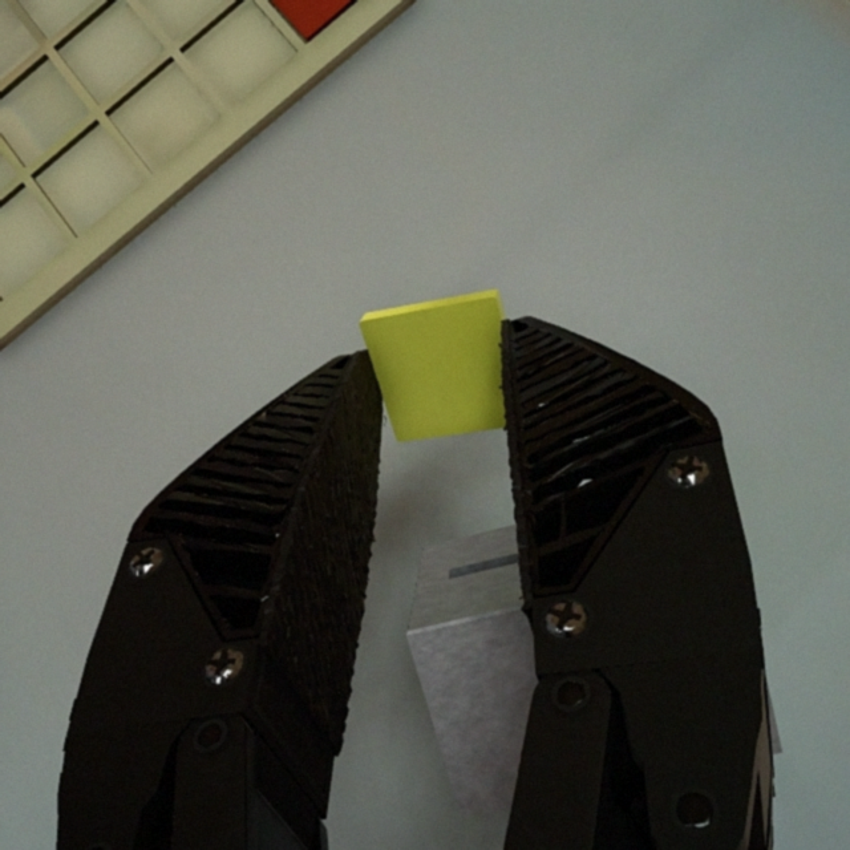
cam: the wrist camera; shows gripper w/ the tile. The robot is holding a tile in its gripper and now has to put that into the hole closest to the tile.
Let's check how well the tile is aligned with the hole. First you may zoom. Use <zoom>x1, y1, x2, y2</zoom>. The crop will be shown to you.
<zoom>290, 200, 710, 620</zoom>
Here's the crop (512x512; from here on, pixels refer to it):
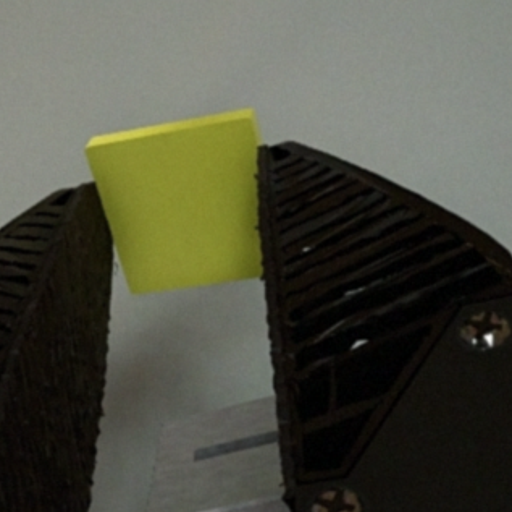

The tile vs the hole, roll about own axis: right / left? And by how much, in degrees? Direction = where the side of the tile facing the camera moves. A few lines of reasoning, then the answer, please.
Across its leading end, its midline runs from (133, 289) to (290, 267)
Matched to the hole, that would run from (131, 297) to (290, 259)
So it's rolled about 12° left
Final answer: Left, 12°

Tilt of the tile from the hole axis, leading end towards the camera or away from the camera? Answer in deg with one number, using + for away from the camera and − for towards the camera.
15

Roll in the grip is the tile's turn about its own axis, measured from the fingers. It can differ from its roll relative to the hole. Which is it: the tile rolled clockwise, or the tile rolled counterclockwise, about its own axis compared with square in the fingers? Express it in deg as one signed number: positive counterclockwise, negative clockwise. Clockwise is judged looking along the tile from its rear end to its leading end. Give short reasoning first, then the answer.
Across its leading end, its midline runs from (133, 289) to (290, 267)
Square in the fingers, that would run from (132, 293) to (290, 263)
So it's rolled about 5° clockwise
Final answer: -5

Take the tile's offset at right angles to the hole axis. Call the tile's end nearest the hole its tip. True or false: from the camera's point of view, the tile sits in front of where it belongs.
False

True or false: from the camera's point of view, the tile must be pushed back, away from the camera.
False
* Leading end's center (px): (210, 278)
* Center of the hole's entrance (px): (276, 436)
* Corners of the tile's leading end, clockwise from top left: (135, 283), (291, 261), (289, 273), (130, 295)
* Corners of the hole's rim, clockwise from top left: (194, 450), (358, 410), (361, 421), (193, 461)
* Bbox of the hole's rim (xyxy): [193, 410, 361, 461]
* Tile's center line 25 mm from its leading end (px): (168, 129)
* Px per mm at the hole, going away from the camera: 2.3
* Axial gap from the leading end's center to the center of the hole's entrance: 26.5 mm
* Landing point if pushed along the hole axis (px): (253, 436)
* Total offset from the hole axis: 4.3 mm
